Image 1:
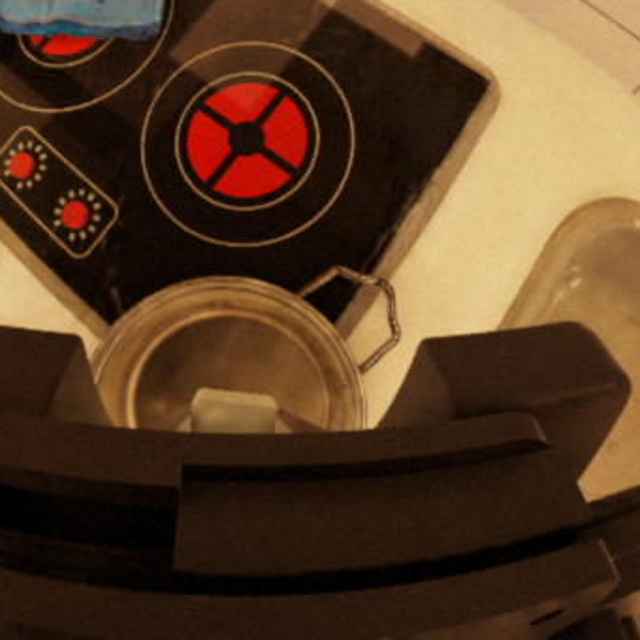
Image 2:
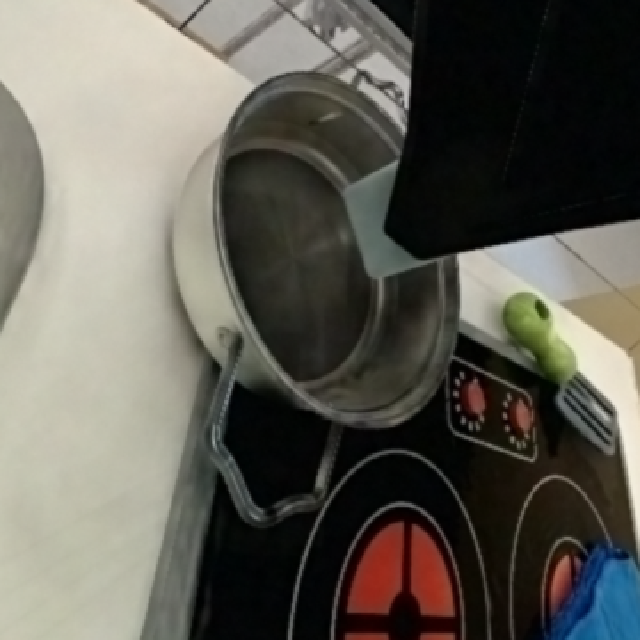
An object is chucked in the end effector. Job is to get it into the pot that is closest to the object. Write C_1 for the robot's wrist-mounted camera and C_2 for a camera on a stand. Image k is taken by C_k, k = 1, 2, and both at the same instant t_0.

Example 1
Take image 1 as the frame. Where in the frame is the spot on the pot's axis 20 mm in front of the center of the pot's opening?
(206, 432)
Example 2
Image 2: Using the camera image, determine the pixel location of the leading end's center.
(383, 228)
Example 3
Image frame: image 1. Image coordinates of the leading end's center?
(231, 427)
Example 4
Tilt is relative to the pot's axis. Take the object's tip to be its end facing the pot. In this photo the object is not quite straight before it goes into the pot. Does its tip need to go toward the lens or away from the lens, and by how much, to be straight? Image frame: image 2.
Toward the lens, 7°
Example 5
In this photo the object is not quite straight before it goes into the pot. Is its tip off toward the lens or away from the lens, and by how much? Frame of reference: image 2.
Away from the lens, 7°
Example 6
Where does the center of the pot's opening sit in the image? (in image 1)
(217, 420)
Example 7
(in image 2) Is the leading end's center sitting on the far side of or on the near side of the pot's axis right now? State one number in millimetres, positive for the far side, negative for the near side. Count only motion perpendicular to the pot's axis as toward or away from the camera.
-6.6
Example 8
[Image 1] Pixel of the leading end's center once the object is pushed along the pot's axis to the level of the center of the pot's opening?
(236, 420)
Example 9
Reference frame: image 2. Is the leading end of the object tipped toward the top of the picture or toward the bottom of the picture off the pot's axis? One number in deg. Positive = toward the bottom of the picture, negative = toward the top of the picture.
2
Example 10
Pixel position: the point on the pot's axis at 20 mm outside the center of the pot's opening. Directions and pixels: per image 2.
(417, 213)
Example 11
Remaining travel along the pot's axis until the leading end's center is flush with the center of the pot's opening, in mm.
12.6 mm
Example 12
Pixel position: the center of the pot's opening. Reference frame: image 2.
(362, 234)
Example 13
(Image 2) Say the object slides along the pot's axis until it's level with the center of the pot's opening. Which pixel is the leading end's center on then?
(348, 241)
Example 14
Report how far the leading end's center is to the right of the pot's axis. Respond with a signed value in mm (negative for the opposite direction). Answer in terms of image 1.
6.6
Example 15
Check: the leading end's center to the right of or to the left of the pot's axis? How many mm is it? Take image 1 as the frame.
Right, 6.6 mm
